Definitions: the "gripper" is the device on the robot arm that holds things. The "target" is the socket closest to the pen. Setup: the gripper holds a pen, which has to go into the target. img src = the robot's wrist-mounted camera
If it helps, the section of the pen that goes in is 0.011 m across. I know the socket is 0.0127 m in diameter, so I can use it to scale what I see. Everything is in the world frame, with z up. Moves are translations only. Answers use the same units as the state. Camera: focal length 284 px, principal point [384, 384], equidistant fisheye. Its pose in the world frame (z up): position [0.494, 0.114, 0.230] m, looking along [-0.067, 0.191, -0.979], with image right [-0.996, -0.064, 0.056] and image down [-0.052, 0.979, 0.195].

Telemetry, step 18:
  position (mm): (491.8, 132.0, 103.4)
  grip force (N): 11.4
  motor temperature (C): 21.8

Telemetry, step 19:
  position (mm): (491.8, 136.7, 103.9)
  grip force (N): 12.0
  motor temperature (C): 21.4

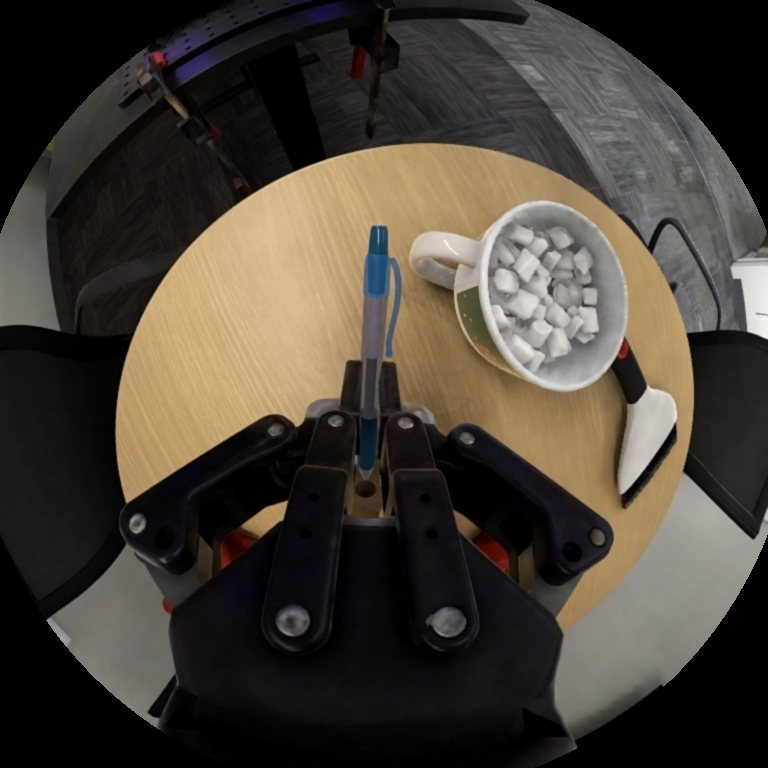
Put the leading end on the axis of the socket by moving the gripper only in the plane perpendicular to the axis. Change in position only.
(-0.1, 2.6, 6.3)
